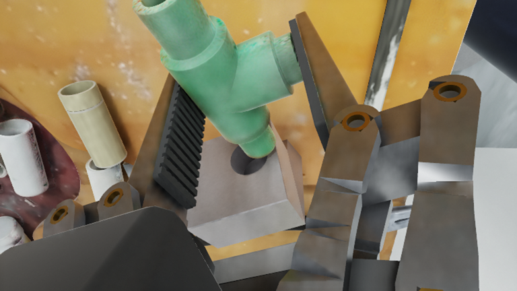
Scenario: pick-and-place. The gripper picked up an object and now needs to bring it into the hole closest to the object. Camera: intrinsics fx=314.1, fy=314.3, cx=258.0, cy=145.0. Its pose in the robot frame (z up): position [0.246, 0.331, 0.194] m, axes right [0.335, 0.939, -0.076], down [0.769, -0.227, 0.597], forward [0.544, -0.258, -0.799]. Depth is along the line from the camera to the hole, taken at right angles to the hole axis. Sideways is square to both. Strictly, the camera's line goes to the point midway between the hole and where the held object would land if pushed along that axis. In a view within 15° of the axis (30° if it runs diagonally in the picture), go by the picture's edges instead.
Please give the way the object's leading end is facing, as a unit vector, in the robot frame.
[0.91, -0.01, -0.41]
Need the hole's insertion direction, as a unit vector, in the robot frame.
[0.94, 0.00, -0.35]
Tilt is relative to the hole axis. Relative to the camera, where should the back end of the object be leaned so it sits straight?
Away from the camera
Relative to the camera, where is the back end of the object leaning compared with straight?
Toward the camera
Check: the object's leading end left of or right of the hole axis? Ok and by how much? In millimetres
Right, 9.7 mm
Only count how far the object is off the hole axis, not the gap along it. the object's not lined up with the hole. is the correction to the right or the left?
to the left
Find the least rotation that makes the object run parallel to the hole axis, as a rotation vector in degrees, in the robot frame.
[0, -4, 1]
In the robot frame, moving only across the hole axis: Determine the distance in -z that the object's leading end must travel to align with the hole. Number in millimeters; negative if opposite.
-3.7
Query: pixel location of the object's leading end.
(259, 143)
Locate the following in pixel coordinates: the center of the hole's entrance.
(248, 156)
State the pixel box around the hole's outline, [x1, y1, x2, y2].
[230, 140, 267, 174]
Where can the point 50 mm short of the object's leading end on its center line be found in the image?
(223, 90)
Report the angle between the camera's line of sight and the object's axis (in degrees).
35 degrees
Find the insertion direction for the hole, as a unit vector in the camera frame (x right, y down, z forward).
[0.34, 0.51, 0.79]
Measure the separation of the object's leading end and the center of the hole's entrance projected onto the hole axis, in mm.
5.4 mm
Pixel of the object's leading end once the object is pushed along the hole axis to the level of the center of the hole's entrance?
(262, 148)
